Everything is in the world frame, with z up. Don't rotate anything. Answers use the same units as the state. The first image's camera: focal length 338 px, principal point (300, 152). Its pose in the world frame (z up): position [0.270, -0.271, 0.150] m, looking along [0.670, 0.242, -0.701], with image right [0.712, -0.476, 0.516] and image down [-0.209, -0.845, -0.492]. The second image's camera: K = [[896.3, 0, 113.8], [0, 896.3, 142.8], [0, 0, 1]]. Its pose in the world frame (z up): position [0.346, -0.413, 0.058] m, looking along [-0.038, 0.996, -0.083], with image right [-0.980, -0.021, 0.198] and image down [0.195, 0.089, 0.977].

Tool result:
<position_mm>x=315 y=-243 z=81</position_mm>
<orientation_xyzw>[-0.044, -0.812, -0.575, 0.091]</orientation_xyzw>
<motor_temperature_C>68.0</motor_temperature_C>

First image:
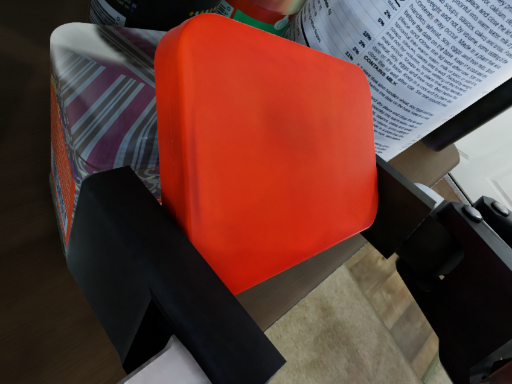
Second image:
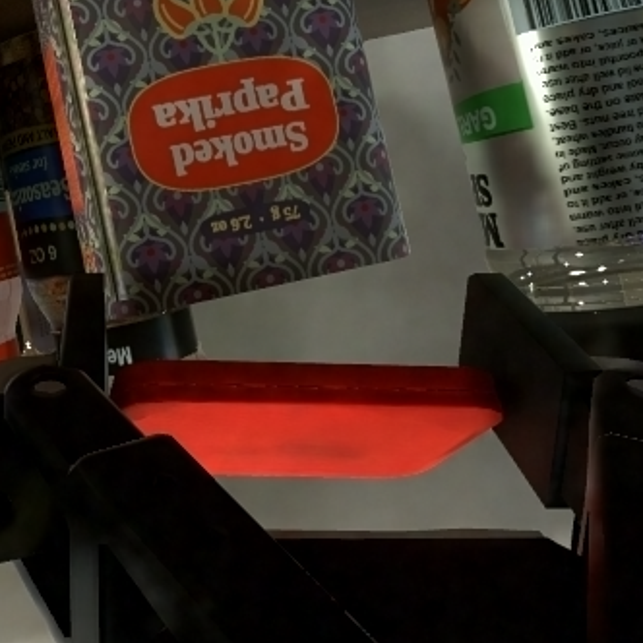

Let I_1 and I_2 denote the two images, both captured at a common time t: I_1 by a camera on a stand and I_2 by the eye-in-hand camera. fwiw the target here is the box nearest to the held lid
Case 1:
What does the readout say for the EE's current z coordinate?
81 mm
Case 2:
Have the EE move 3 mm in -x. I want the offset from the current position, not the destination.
x=-3 y=0 z=0
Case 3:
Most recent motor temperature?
68.0 C
